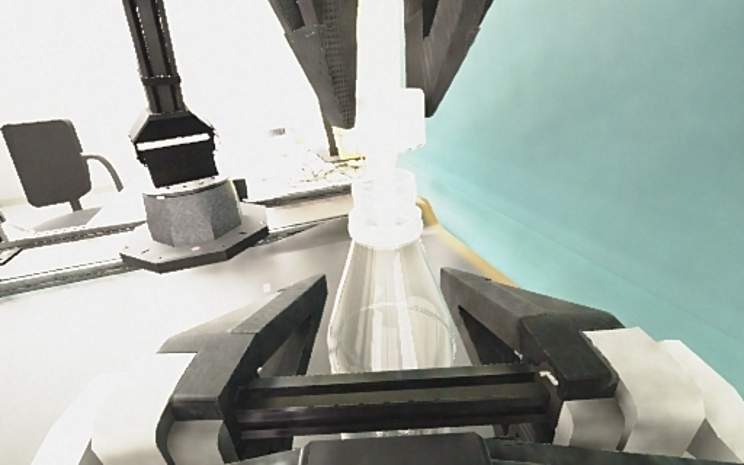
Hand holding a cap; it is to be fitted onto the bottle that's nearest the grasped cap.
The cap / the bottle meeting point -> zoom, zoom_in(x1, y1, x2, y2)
zoom_in(280, 50, 460, 230)
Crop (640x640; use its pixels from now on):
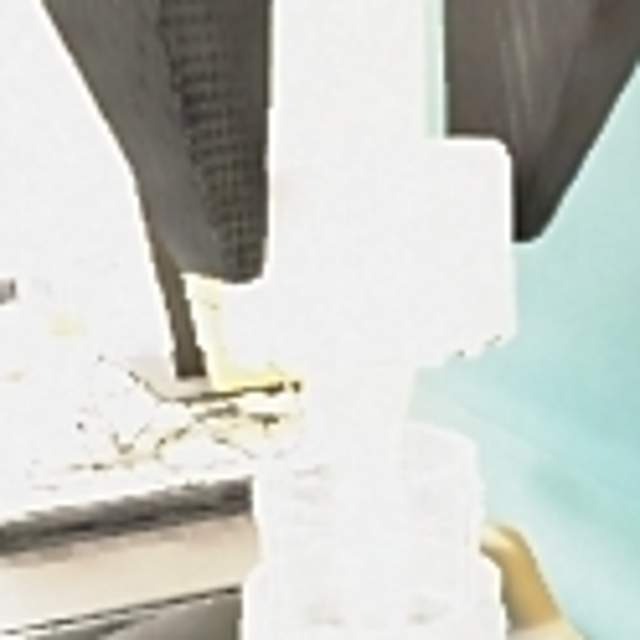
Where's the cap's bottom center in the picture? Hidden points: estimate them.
x=368, y=340
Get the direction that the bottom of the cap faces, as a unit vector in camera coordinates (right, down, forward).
[0.08, 0.90, 0.43]
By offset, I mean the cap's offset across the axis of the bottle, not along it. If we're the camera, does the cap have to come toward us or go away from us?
away from us
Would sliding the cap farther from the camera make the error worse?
No
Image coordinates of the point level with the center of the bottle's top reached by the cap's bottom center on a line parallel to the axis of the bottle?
x=374, y=464
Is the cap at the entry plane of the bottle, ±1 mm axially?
No
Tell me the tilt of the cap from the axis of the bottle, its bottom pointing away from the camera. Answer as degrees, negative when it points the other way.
-1
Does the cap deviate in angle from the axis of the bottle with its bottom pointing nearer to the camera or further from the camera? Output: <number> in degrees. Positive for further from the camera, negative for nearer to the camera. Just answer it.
-1
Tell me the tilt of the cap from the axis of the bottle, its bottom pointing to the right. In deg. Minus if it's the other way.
1
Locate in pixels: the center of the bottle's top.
x=366, y=453
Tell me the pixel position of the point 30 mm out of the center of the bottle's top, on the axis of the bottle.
x=353, y=170
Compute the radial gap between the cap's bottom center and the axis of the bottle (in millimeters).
4.6
